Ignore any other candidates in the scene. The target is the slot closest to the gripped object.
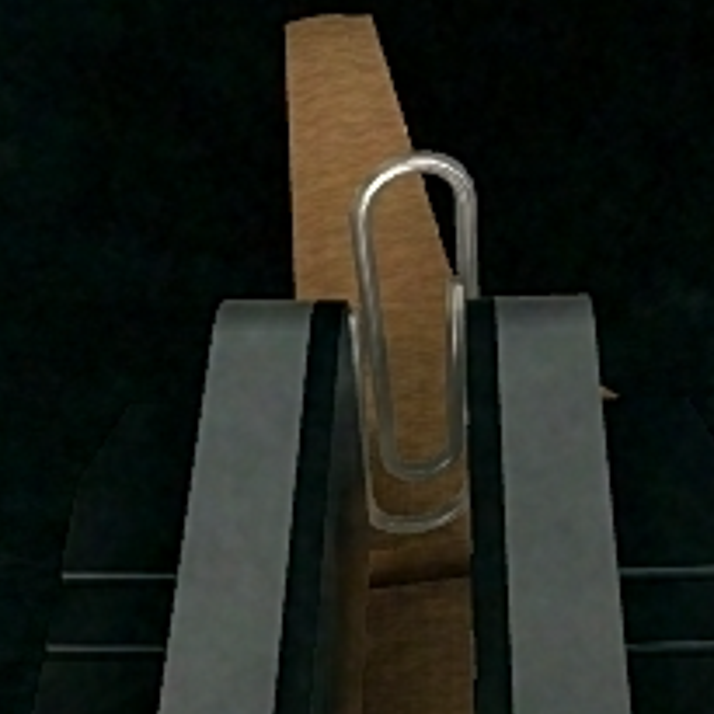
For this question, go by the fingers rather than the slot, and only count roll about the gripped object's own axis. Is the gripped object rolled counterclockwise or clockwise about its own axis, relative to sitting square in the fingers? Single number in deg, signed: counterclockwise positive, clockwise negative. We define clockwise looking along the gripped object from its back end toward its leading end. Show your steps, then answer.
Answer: Across its leading end, its midline runs from x=375, y=539 to x=469, y=518
Square in the fingers, that would run from x=374, y=529 to x=471, y=528
So it's rolled about 16° counterclockwise
Answer: 16
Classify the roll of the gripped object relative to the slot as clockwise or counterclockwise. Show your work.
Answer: Across its leading end, its midline runs from x=375, y=539 to x=469, y=518
Matched to the slot, that would run from x=374, y=535 to x=470, y=522
So it's rolled about 7° counterclockwise
Answer: counterclockwise
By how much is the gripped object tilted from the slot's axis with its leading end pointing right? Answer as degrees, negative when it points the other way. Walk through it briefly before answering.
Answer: Leading end at x=422, y=528
20 mm back along its center line: x=409, y=296
If it were straight, that would be at x=416, y=319
The difference has a component of 7.2 px left
At about 18.23 px/mm, that's 7.2 / 18.23 = 0.4 mm
Its back end leans asin(0.4 / 20) = 1° that way, so its leading end points right
Answer: 1
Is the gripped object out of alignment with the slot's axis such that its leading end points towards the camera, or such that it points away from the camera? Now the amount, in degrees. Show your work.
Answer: If it were straight, the gripped object would be seen about 35° from end-on
It's seen about 40° from end-on
Its back end leans 40 - 35 = 5° away from the camera, so its leading end points towards the camera
Answer: towards, 5 degrees
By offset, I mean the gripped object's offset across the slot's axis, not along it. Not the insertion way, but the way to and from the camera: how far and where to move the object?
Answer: 2.8 mm farther from the camera
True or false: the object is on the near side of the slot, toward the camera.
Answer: True
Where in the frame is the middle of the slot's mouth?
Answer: x=422, y=563
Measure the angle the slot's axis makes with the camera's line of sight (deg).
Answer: 33 degrees
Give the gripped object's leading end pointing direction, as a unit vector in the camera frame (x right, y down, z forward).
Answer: [0.03, 0.64, 0.76]
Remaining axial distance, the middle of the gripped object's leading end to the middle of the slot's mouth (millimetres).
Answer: 8.5 mm
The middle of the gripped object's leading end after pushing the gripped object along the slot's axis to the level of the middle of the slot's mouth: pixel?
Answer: x=424, y=596
